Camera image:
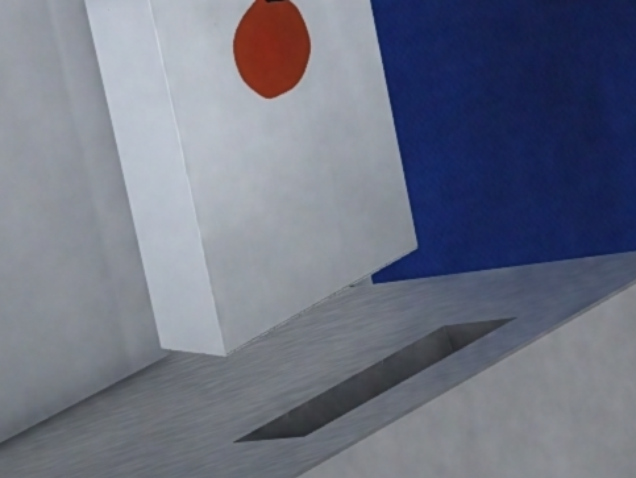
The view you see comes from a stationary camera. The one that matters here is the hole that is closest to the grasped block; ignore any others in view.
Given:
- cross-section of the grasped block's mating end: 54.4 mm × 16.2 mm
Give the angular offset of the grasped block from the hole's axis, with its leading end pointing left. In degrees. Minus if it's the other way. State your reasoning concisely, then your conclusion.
Leading end at (292, 297)
50 mm back along its center line: (238, 38)
If it were straight, that would be at (204, 39)
The difference has a component of 32.0 px right
At about 5.56 px/mm, that's 32.0 / 5.56 = 5.8 mm
Its tail end leans asin(5.8 / 50) = 7° that way, so its leading end points left
Answer: 7
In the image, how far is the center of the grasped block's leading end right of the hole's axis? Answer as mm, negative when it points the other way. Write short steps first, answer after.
Leading end at (292, 297), hole at (377, 379)
Gap along the axis ≈ 14.5 mm
Pushed straight in, it lands at (317, 371)
Its miss has a component of 54.3 px left
Scale that way ≈ 5.52 px/mm
Offset = 54.3 / 5.52 = 9.8 mm
Answer: -9.8
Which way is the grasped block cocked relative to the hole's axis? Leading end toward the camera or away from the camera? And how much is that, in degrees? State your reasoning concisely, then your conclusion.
If it were straight, the grasped block would be seen about 80° from end-on
It's seen about 71° from end-on
Its tail end leans 80 - 71 = 9° toward the camera, so its leading end points away from the camera
Answer: away, 9°
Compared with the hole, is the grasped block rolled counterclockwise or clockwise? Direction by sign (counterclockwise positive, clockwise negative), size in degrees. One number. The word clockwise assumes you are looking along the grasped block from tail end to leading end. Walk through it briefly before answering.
Across its leading end, its midline runs from (193, 353) to (386, 245)
Matched to the hole, that would run from (190, 353) to (389, 245)
So it's rolled about 2° counterclockwise
Answer: 2
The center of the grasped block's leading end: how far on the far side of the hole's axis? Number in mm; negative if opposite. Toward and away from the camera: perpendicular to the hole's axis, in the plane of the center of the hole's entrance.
23.7
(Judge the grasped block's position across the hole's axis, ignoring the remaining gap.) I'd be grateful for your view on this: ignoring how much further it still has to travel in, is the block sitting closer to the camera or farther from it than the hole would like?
farther
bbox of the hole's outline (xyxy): [231, 317, 517, 442]
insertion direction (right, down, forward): [0.31, 0.93, 0.21]
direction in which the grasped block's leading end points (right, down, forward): [0.18, 0.92, 0.34]
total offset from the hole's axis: 25.6 mm
